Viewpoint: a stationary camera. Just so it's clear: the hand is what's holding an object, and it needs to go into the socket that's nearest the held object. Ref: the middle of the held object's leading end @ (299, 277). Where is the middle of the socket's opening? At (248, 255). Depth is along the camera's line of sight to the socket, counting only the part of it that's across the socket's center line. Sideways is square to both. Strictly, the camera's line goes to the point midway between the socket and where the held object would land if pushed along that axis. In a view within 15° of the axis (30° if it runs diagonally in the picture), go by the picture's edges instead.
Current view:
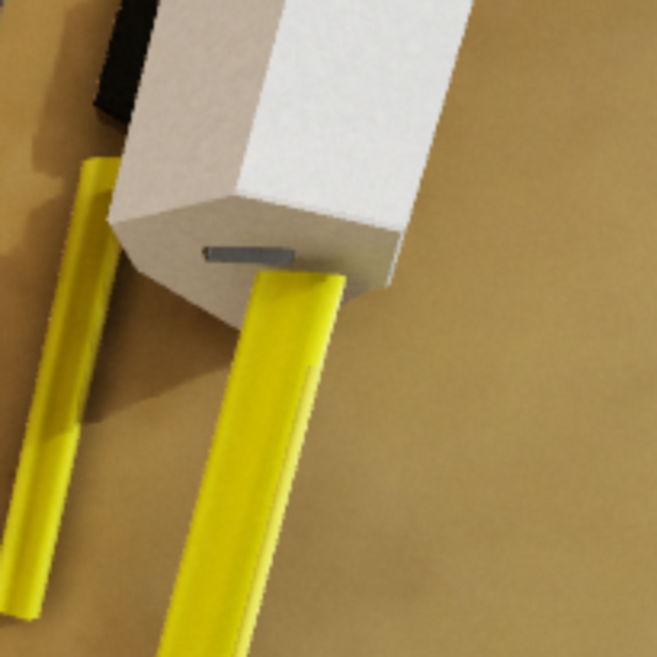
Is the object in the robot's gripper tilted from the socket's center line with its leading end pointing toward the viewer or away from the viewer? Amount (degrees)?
toward, 3°
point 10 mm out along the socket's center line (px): (231, 315)
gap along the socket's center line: 2.6 mm
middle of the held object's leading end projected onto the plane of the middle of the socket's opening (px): (304, 260)
